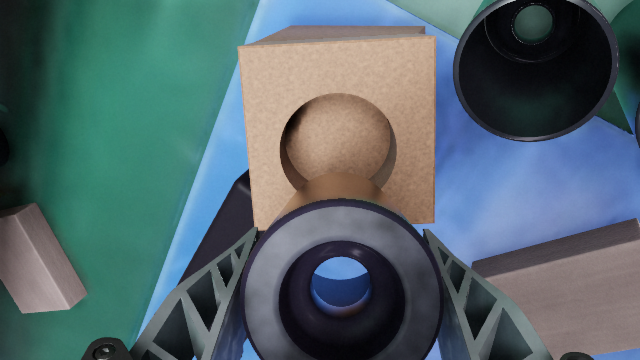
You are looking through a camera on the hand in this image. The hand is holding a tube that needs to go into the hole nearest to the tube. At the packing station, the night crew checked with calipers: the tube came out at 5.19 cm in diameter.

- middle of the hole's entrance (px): (338, 151)
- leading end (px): (339, 228)
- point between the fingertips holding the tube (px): (340, 246)
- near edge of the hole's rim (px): (335, 92)
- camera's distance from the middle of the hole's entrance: 24.0 cm
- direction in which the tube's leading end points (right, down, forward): [0.03, -0.08, 1.00]
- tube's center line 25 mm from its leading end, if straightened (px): (340, 251)
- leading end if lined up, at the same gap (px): (338, 154)
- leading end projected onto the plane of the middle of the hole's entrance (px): (339, 224)
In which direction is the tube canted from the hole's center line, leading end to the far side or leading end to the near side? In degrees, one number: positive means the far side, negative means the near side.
+12
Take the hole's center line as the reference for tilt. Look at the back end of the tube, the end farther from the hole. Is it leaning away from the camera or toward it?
Toward it
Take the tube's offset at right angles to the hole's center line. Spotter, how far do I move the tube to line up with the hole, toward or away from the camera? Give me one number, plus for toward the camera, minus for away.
+34.8 mm
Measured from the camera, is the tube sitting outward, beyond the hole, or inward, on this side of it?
Outward
